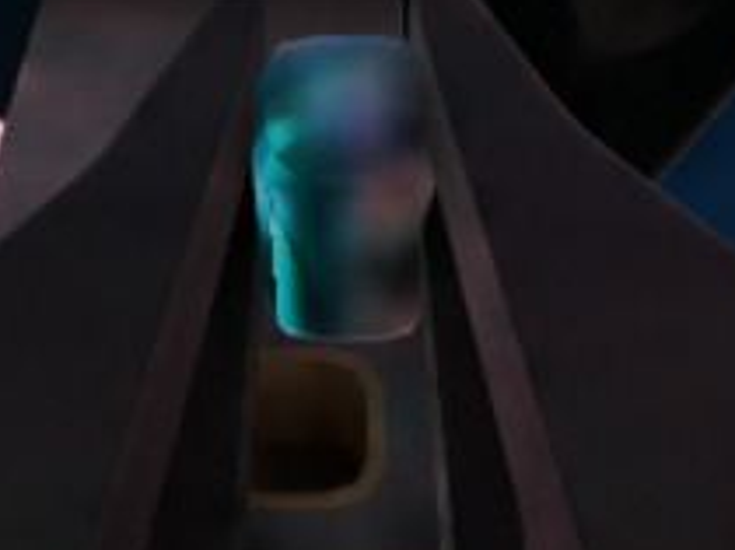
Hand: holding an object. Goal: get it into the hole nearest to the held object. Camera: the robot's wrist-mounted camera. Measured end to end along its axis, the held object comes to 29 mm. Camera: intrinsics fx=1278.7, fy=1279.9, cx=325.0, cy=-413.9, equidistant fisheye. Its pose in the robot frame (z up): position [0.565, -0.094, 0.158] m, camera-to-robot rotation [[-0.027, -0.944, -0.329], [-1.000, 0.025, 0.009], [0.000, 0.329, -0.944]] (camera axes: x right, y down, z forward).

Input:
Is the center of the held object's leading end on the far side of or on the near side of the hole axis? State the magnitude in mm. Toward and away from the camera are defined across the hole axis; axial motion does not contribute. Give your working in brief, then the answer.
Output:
Leading end at [347, 290], hole at [288, 424]
Gap along the axis ≈ 15.4 mm
Pushed straight in, it lands at [350, 383]
Its miss has a component of 38.4 px to the far side
Scale that way ≈ 7.94 px/mm
Offset = 38.4 / 7.94 = 4.8 mm
=> 4.8 mm to the far side
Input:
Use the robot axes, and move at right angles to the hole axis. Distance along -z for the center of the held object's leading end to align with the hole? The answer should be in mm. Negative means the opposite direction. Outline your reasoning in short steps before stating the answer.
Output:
Move right ≈ -6.2 mm, along [0.00, -1.00, -0.05]
Move to the far side ≈ -4.8 mm, along [0.00, 0.05, -1.00]
z: -6.2 × -0.05 + -4.8 × -1.0 = 5.1 mm
=> -5.1
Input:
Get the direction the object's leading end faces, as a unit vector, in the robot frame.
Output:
[-1.00, 0.01, -0.08]
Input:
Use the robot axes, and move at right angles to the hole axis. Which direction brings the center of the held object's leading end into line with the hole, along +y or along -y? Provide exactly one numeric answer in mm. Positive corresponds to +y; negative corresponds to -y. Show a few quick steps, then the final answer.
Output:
Move right ≈ -6.2 mm, along [0.00, -1.00, -0.05]
Move to the far side ≈ -4.8 mm, along [0.00, 0.05, -1.00]
y: -6.2 × -1.0 + -4.8 × 0.05 = 6.0 mm
=> 6.0
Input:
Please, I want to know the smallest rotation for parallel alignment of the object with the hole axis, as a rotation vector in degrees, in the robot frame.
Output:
[0, 4, 1]
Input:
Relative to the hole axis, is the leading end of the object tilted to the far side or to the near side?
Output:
Far side
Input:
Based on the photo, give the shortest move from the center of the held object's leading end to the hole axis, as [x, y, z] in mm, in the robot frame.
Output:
[0.0, 6.0, 5.1]
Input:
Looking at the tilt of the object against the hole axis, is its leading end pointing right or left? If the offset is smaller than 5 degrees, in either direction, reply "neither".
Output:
neither
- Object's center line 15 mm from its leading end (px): [346, 191]
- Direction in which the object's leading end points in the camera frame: [0.02, 0.92, 0.40]
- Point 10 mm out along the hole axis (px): [283, 367]
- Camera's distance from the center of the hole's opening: 13.2 cm
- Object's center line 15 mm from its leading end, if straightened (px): [344, 181]
